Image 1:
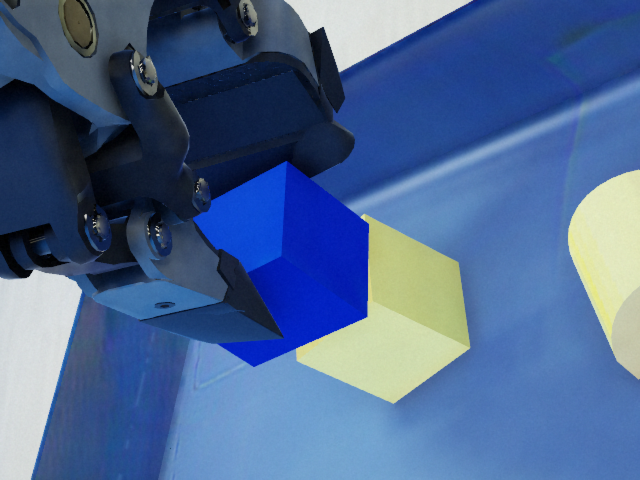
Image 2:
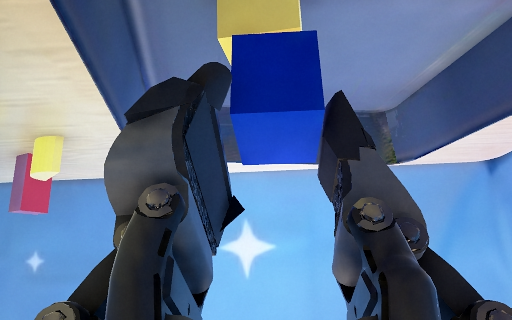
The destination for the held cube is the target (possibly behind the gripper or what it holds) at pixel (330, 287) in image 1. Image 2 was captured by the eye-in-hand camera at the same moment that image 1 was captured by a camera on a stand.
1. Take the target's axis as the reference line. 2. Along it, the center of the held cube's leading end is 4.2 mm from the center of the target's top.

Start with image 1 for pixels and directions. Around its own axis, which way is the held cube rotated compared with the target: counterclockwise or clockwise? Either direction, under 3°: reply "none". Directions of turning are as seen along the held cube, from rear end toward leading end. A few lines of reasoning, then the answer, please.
Across its leading end, its midline runs from (257, 320) to (368, 269)
Matched to the target, that would run from (256, 327) to (368, 262)
So it's rolled about 7° clockwise
Final answer: clockwise
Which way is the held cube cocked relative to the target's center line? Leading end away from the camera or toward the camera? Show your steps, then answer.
If it were straight, the held cube would be seen about 59° from end-on
It's seen about 52° from end-on
Its rear end leans 59 - 52 = 7° toward the camera, so its leading end points away from the camera
Final answer: away
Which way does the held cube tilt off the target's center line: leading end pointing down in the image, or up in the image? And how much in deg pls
down, 7°
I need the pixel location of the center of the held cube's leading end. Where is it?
(311, 295)
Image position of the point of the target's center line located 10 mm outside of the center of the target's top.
(298, 271)
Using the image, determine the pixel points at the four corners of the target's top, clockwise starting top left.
(291, 274), (364, 213), (372, 301), (295, 361)
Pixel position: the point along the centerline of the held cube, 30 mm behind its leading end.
(226, 236)
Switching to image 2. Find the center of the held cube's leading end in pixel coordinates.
(275, 68)
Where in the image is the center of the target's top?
(265, 56)
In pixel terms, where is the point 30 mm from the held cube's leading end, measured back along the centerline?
(278, 141)
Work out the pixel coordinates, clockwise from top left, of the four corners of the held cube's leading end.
(232, 35), (316, 30), (309, 95), (243, 98)
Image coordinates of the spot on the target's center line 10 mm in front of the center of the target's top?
(266, 81)
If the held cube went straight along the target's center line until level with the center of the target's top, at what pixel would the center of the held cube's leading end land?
(274, 58)
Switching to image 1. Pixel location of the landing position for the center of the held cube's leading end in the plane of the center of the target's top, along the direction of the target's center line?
(324, 302)
